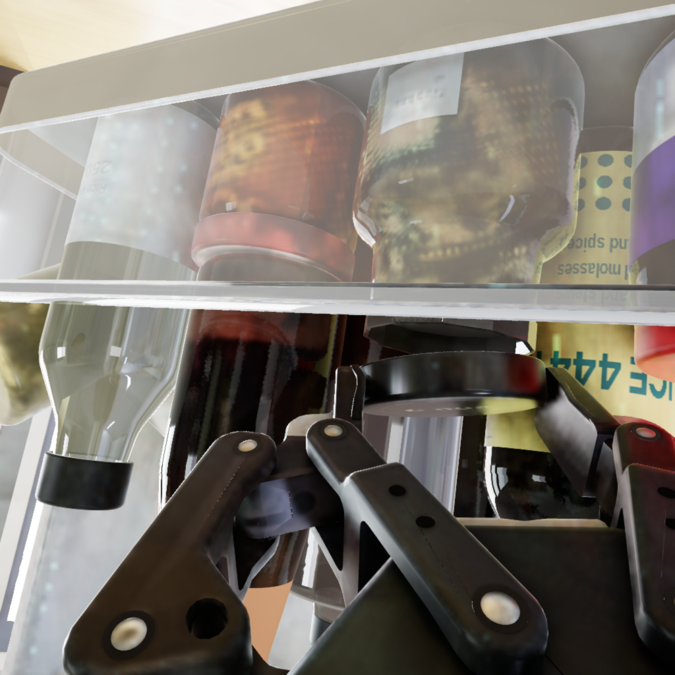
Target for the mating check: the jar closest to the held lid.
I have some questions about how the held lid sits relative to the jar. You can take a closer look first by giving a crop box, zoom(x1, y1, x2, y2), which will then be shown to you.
zoom(260, 220, 560, 520)
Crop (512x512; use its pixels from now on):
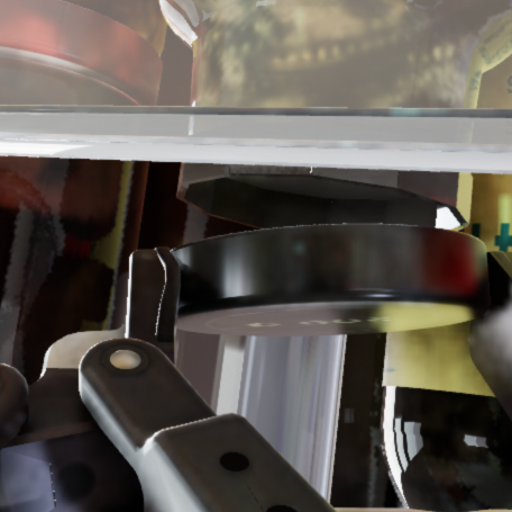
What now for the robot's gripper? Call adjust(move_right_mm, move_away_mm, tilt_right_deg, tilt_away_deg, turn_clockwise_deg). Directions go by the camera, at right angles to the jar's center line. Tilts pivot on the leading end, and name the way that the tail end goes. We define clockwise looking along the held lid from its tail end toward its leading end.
adjust(-1.0, -4.3, -10, 1, 0)
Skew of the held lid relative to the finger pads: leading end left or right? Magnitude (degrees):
1 degree left
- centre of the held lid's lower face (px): x=316, y=256
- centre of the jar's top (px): x=316, y=212
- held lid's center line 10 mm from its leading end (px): x=319, y=310
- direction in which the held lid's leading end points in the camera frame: [-0.01, -0.97, 0.24]
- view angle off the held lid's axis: 80 degrees
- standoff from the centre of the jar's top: 7.4 mm
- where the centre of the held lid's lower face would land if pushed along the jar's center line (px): x=321, y=217
